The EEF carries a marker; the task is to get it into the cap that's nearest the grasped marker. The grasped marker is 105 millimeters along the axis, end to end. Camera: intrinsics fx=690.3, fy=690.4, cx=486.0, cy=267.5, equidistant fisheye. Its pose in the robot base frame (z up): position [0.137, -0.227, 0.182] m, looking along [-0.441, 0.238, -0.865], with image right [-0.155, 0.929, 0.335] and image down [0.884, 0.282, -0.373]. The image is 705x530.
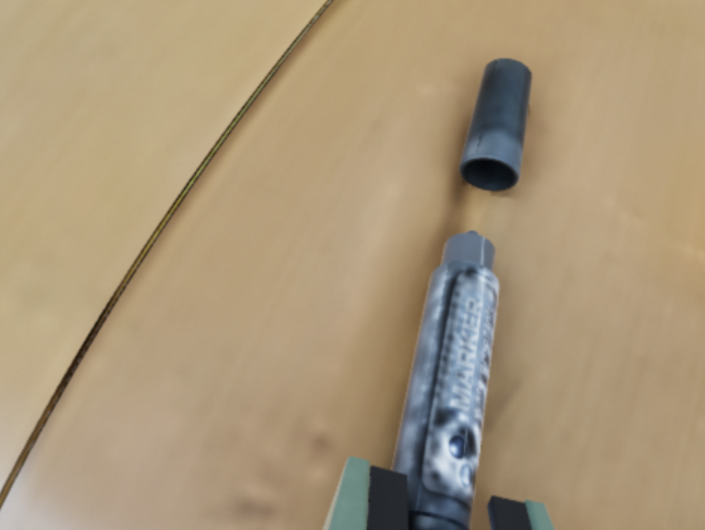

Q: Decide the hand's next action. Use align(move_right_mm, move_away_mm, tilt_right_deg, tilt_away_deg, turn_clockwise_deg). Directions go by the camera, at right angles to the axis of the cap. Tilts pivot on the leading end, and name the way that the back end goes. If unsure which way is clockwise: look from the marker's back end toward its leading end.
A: align(1.5, 1.8, -1, 15, 0)

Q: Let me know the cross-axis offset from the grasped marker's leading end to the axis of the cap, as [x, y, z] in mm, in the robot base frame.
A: [0.0, 1.9, -1.4]

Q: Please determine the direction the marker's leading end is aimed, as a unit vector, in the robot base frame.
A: [-0.97, 0.04, -0.25]

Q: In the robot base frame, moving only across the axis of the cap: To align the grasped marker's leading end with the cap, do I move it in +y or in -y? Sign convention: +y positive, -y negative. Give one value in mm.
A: 1.9

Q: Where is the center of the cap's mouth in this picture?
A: x=489, y=174

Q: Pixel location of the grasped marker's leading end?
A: x=472, y=232

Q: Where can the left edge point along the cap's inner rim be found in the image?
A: x=463, y=170

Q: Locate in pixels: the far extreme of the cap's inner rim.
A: x=486, y=188

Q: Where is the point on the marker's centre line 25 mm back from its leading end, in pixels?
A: x=461, y=299

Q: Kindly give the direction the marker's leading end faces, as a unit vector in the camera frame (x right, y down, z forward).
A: [0.10, -0.75, 0.65]

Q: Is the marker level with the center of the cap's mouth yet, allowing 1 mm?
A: No

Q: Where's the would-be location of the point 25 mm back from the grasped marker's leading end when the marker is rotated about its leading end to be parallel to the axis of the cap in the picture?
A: x=458, y=311

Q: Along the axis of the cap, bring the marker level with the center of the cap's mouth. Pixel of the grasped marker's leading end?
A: x=484, y=170

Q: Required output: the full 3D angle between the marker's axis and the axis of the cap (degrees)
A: 15°
